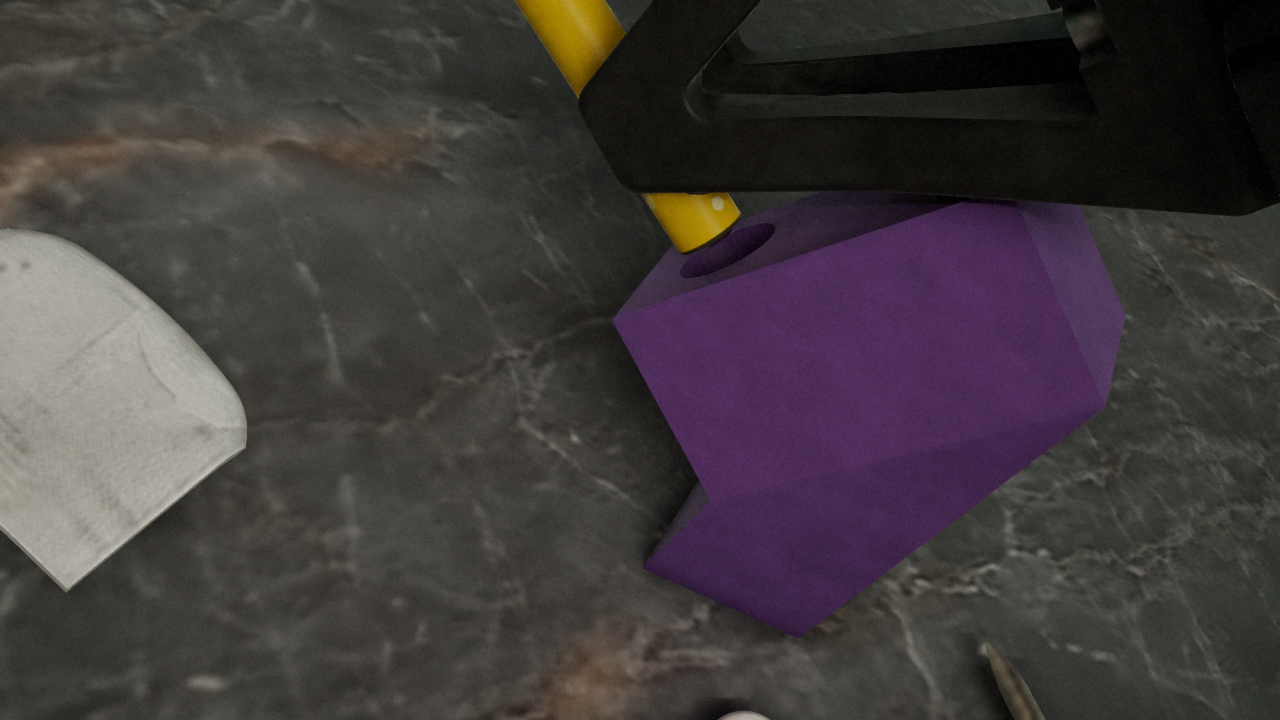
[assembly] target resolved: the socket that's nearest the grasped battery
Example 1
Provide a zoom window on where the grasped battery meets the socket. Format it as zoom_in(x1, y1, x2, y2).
zoom_in(460, 0, 860, 400)
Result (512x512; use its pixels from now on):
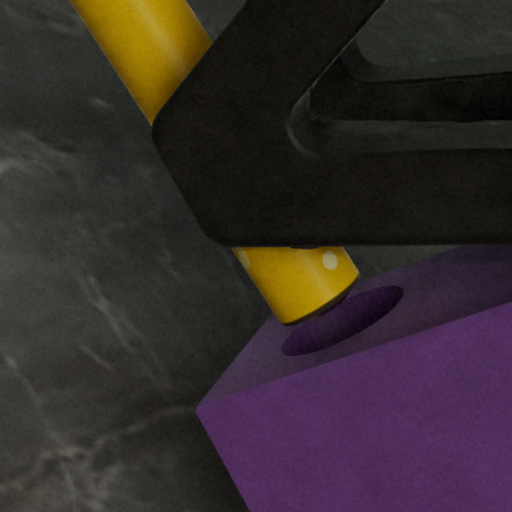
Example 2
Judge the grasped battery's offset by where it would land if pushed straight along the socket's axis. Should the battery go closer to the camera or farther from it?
Farther
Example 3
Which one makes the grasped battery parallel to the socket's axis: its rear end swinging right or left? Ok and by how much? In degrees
right, 6 degrees
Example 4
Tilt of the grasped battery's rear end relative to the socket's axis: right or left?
left
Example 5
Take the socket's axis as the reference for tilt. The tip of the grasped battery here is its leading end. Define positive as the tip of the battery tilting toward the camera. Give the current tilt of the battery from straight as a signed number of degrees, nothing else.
3
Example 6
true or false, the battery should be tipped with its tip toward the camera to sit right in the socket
false
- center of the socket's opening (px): (341, 320)
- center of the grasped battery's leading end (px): (325, 307)
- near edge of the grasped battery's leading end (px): (329, 315)
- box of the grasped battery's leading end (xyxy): [286, 280, 365, 333]
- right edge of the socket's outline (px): (402, 289)
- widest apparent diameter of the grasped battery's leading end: 93 px
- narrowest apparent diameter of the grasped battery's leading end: 19 px
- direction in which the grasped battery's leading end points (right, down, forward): [0.54, 0.80, 0.24]
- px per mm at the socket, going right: 9.1
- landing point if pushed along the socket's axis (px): (338, 331)
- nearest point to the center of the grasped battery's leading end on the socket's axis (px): (329, 296)
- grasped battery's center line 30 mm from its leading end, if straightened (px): (197, 56)
